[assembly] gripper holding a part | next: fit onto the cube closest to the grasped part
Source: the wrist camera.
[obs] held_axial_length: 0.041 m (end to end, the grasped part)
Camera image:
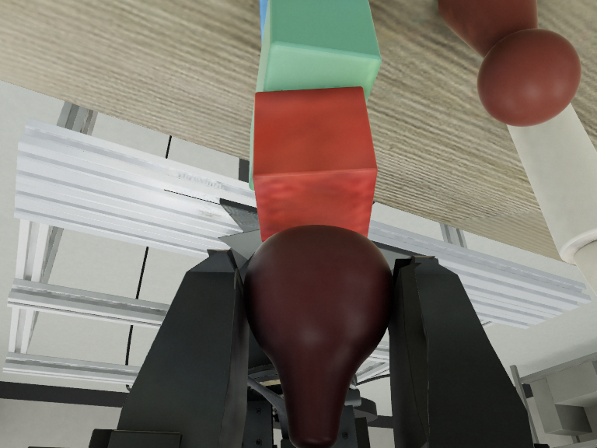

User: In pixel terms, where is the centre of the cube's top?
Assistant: (315,212)
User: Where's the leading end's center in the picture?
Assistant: (319,257)
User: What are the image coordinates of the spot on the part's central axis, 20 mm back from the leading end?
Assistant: (316,341)
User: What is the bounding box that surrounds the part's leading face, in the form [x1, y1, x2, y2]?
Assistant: [255, 222, 383, 285]
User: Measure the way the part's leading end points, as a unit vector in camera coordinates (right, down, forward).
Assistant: [0.06, -0.83, 0.55]
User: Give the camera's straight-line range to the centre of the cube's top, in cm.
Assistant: 11.8 cm
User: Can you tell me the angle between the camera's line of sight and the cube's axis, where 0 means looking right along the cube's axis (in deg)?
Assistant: 54°
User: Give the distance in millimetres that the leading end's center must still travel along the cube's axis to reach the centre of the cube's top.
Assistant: 15 mm
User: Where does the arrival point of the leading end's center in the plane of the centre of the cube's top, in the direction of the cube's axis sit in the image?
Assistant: (315,206)
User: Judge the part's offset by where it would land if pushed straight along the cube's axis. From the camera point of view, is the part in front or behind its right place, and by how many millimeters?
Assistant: In front, 2 mm
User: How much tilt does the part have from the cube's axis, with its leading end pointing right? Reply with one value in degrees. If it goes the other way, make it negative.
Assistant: 5
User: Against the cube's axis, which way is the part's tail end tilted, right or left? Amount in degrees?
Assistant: Left, 5°
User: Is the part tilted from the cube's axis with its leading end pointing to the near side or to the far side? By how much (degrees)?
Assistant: 0°
